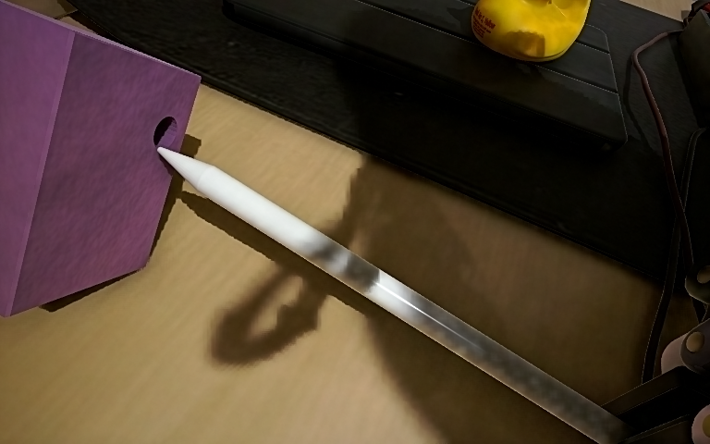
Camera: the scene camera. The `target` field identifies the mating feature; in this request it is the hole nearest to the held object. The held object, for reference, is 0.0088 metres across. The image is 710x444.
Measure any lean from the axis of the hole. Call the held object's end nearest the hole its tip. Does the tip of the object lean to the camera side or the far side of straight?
It leans to the camera side, by 5°.

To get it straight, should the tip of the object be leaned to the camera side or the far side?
Lean it 5° to the far side.

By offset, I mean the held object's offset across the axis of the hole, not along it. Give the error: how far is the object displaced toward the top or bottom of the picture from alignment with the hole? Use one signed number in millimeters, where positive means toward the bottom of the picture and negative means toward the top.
+5.1 mm

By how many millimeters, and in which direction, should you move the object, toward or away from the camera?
4.0 mm away from the camera

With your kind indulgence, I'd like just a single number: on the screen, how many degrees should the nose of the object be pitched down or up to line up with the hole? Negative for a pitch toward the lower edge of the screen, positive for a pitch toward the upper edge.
-9°
